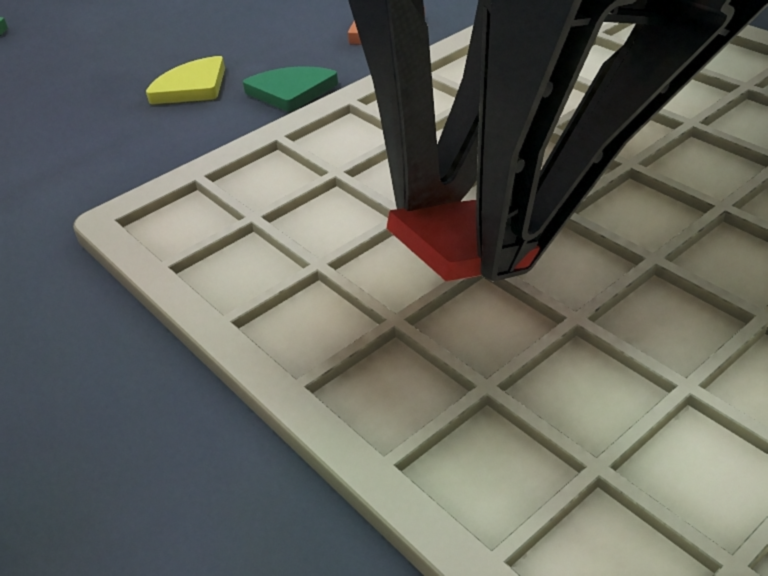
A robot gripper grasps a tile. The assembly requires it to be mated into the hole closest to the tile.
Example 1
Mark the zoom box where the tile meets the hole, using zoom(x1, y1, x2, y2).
zoom(310, 130, 640, 460)
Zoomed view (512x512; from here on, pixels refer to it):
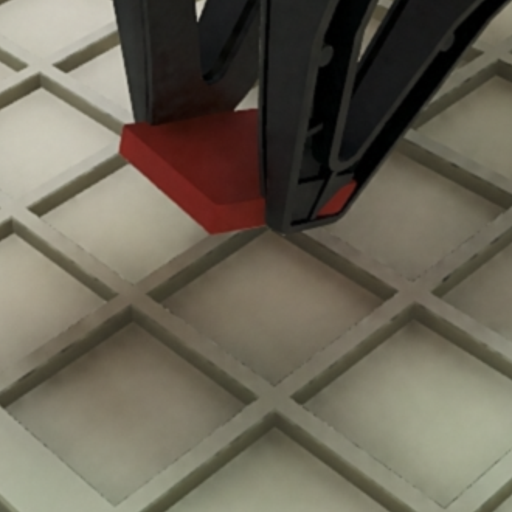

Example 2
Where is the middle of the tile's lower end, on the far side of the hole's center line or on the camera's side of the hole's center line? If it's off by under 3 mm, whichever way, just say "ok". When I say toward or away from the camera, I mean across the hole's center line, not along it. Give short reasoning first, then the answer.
Lower end at [232, 182], hole at [271, 293]
Gap along the axis ≈ 16.3 mm
Pushed straight in, it lands at [234, 264]
Its miss has a component of 28.8 px away from the camera
Scale that way ≈ 4.48 px/mm
Offset = 28.8 / 4.48 = 6.4 mm
So: Far side

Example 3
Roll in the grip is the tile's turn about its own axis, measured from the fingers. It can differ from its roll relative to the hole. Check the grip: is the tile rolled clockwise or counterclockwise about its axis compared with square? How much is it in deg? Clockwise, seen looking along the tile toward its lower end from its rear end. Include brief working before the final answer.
Across its lower end, its midline runs from [160, 193] to [299, 171]
Square in the fingers, that would run from [169, 200] to [290, 165]
So it's rolled about 10° clockwise
So: Clockwise, 10 deg

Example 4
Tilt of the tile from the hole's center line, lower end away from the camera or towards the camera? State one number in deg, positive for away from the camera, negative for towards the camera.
-12

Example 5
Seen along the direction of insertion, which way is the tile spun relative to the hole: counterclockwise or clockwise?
It's spun clockwise.

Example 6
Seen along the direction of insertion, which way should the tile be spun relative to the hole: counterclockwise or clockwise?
It should be spun counterclockwise.

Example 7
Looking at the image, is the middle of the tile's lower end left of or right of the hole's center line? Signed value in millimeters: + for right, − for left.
-5.5

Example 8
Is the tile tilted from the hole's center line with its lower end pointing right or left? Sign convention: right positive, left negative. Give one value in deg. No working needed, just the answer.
-12

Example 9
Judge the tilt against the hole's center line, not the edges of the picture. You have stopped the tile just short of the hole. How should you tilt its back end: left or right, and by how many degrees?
Left, 12°

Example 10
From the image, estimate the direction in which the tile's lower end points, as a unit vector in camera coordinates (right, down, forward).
[-0.15, 0.85, 0.50]

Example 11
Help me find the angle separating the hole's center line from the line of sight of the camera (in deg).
46 deg

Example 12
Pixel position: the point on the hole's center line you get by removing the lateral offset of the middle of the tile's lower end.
[271, 209]
